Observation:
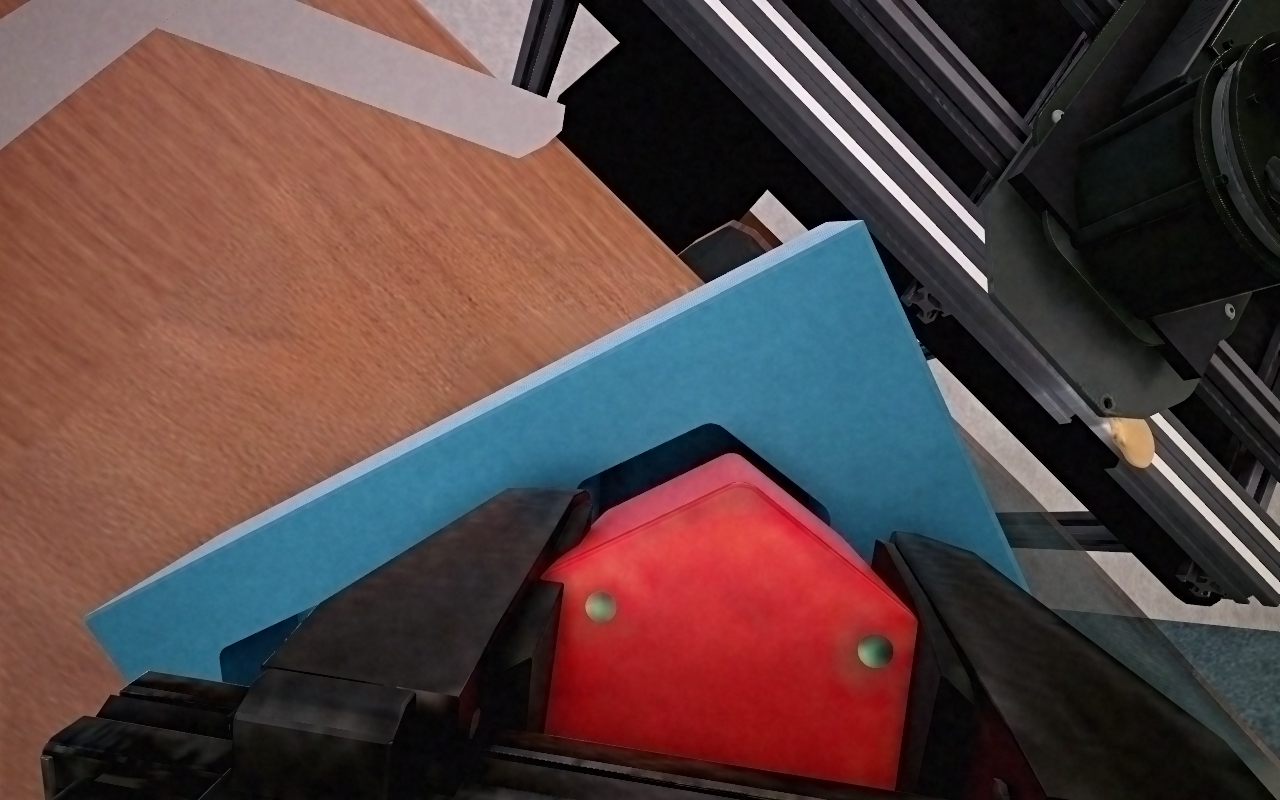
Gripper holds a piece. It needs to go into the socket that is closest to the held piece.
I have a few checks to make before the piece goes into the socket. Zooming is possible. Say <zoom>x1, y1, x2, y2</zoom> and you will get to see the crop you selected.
<zoom>380, 160, 1020, 800</zoom>
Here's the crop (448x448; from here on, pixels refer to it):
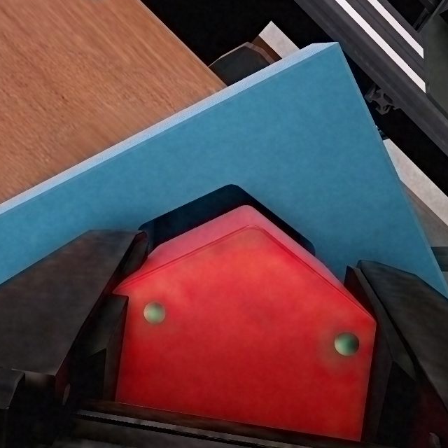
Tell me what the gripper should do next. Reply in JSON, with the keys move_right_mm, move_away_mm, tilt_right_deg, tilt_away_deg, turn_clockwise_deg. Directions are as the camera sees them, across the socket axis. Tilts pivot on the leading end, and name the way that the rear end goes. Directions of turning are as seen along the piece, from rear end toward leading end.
{"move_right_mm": -3.4, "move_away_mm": -2.2, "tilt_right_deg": 0, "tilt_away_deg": 14, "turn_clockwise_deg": 0}
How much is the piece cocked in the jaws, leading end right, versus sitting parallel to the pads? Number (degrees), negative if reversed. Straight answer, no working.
0
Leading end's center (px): [237, 305]
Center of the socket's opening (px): [223, 282]
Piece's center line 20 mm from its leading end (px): [237, 336]
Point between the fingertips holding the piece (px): [238, 303]
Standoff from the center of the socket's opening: 6.1 mm
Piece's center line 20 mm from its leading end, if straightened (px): [235, 362]
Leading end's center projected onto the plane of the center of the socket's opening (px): [237, 292]
